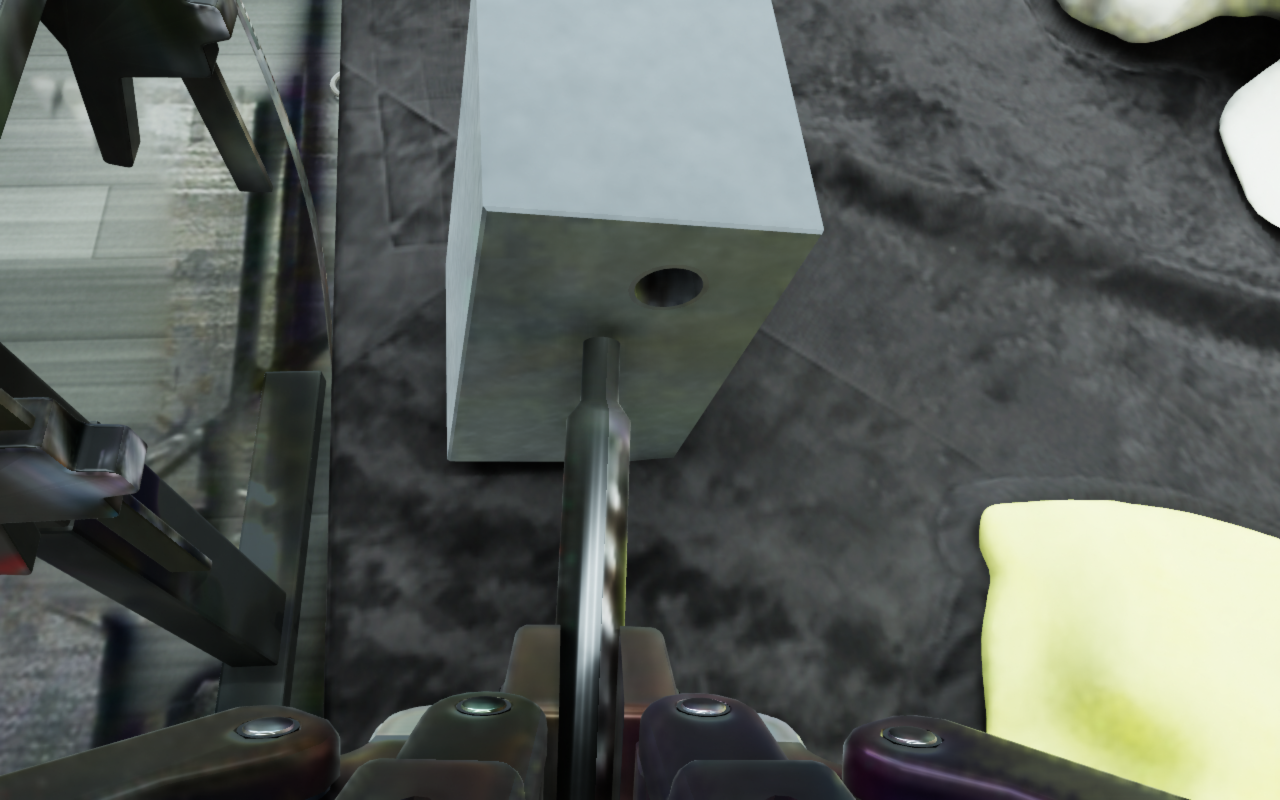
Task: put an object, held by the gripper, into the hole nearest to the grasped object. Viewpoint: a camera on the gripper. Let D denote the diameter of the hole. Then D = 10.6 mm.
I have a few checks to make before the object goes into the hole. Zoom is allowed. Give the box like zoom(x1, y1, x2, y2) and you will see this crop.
zoom(390, 180, 740, 530)
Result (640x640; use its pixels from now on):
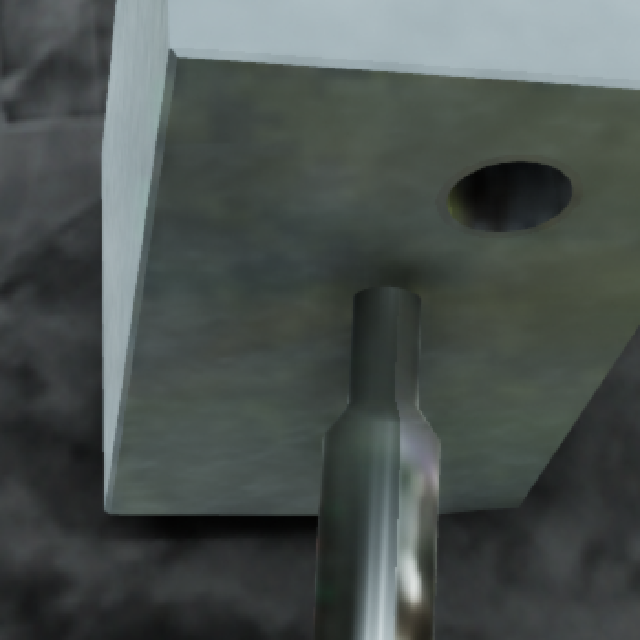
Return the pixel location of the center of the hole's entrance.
[509, 198]
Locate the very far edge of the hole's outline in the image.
[511, 231]
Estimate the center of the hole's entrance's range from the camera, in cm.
14.3 cm
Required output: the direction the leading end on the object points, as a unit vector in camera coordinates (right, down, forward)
[0.02, -0.94, 0.33]
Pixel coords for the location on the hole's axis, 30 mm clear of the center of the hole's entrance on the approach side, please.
[554, 528]
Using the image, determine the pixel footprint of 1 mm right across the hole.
11.9
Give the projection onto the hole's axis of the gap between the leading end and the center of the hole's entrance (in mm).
3 mm
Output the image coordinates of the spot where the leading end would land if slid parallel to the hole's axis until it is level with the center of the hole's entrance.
[384, 268]
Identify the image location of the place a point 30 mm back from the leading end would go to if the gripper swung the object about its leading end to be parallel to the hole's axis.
[417, 624]
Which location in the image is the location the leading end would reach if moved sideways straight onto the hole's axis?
[514, 231]
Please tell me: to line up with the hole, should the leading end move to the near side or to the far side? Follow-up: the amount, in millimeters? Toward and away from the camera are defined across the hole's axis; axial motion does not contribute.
near side, 9 mm
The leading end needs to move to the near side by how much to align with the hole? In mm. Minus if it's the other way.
9
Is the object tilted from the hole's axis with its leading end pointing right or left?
right
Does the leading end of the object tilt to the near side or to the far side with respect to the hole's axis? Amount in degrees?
near side, 6.6 degrees
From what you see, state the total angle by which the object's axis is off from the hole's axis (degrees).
9.9 degrees
